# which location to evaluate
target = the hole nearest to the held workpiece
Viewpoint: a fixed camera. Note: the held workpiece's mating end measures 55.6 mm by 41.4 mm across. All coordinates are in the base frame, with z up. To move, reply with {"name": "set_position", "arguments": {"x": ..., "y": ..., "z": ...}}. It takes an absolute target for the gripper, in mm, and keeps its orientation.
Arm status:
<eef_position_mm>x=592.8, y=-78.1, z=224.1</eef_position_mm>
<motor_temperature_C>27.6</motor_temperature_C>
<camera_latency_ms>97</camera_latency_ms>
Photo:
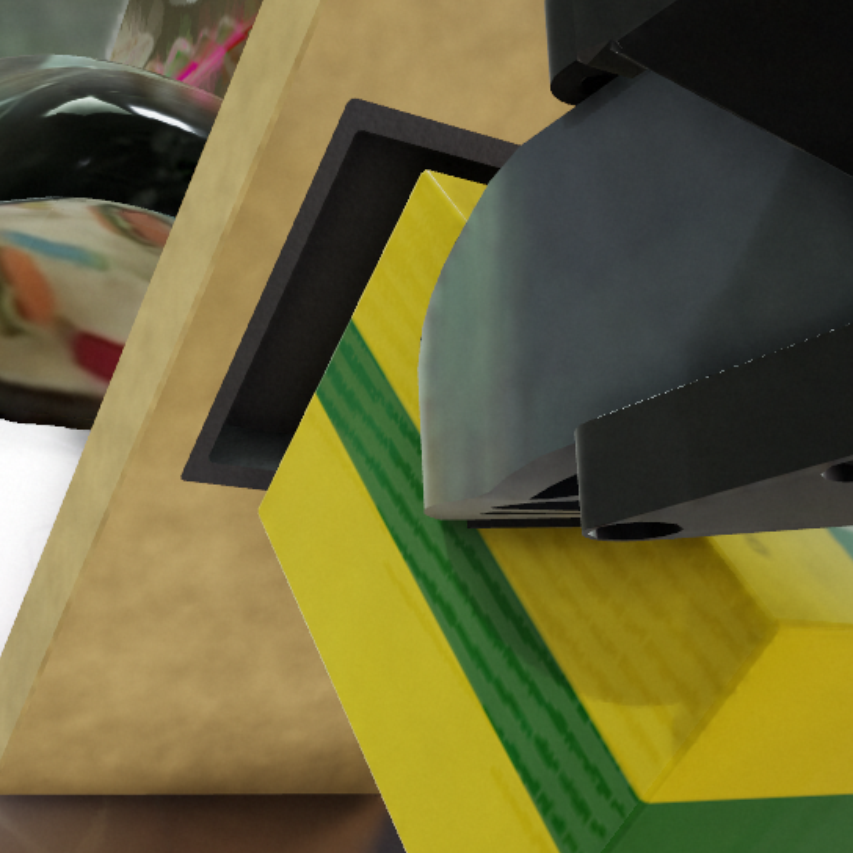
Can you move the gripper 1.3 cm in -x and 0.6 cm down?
{"name": "set_position", "arguments": {"x": 579.8, "y": -78.1, "z": 218.1}}
